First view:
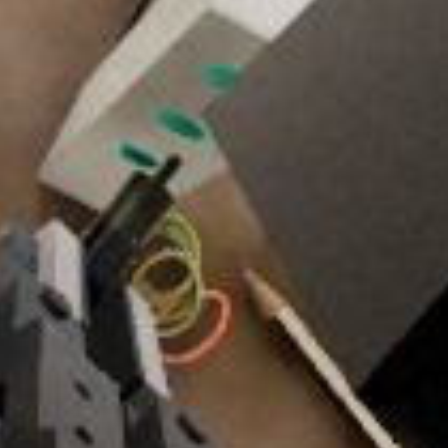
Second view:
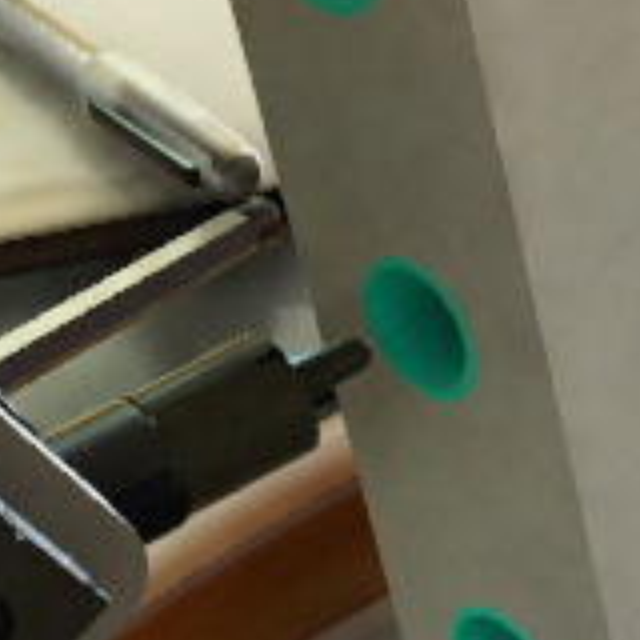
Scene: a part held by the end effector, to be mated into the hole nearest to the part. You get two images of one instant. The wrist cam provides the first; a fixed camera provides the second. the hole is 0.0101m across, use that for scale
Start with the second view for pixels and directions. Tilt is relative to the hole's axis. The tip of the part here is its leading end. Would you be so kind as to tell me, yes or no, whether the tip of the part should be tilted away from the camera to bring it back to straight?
Yes
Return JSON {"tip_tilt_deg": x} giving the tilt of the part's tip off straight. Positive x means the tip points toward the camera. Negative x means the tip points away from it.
{"tip_tilt_deg": 13}
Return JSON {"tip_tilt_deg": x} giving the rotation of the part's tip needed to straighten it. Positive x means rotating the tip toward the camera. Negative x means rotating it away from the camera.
{"tip_tilt_deg": -13}
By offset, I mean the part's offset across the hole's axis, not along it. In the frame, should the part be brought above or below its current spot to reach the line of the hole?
Below
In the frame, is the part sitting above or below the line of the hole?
Above
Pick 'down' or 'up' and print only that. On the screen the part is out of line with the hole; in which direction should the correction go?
down
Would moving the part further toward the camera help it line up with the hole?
No
